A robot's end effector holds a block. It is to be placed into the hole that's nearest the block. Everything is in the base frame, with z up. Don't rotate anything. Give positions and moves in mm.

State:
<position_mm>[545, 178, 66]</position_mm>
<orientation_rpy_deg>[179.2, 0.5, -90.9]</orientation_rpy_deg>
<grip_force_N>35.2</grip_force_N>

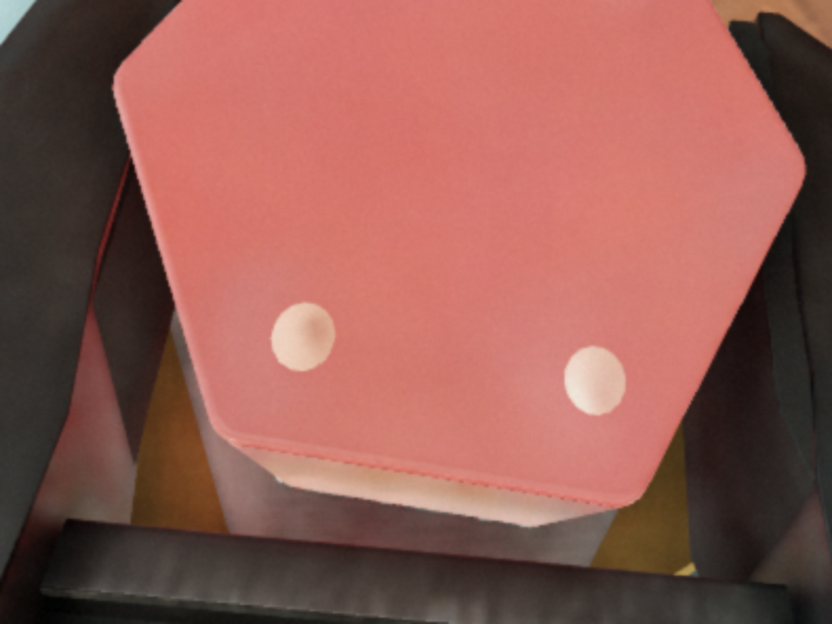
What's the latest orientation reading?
[179.2, 0.5, -90.9]
